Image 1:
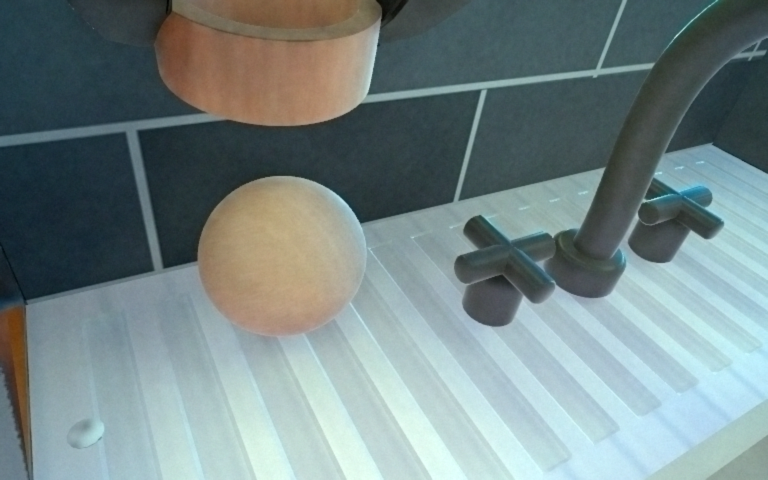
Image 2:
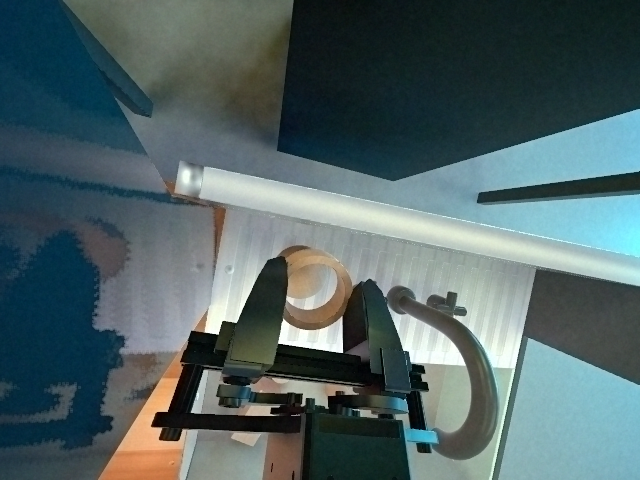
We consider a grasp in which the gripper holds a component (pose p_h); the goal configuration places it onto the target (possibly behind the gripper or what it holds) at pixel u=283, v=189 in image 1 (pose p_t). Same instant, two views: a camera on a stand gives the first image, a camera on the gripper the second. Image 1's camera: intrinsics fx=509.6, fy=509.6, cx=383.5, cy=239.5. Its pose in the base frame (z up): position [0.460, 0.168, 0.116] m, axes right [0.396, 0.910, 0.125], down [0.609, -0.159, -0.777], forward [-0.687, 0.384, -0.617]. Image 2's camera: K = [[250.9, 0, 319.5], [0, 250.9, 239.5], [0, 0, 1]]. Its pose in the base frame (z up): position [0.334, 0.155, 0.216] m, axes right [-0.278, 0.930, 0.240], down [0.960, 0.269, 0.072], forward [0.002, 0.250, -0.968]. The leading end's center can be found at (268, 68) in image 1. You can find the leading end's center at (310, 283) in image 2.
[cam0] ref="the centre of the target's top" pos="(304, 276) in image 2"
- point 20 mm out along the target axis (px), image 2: (310, 283)
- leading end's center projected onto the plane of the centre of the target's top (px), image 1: (270, 186)
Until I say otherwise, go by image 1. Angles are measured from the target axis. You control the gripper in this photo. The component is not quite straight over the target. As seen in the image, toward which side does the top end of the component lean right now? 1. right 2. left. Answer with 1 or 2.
1
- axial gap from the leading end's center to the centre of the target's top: 0.0281 m
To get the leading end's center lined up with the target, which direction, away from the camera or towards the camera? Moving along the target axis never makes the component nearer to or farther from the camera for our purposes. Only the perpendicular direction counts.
towards
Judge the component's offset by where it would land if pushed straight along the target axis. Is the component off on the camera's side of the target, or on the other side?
the other side
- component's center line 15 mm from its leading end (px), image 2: (314, 293)
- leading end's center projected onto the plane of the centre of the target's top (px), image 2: (301, 273)
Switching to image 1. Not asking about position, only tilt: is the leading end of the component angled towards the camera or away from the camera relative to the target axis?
away
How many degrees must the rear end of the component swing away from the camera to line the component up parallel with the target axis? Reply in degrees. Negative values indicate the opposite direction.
6.9
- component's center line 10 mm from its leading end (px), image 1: (269, 18)
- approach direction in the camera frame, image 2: [-0.24, -0.07, 0.97]
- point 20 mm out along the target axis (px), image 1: (283, 109)
